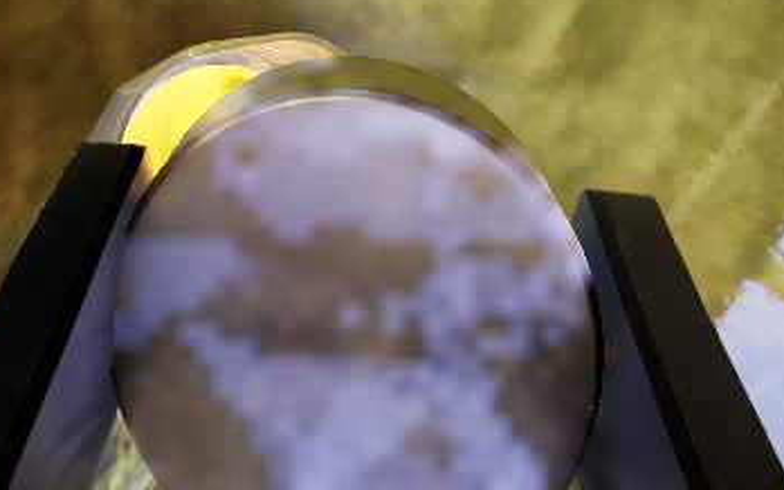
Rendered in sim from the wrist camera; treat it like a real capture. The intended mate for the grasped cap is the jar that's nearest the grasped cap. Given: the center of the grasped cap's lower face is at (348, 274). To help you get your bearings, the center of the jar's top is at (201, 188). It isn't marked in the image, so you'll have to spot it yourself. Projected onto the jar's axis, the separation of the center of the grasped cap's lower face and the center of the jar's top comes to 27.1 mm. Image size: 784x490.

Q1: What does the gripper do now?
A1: Swing the grasped cap's back end 4 degrees left and 9 degrees up in the image, pivoting on its leading end. Shift the grasped cap 25 mm left and 4 mm up in the image. Then guide it straight on.

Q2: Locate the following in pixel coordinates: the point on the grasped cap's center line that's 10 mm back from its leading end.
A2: (342, 322)

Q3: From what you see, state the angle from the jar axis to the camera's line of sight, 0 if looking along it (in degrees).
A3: 20 degrees

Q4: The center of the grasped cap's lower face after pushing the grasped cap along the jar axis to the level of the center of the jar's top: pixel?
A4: (372, 220)
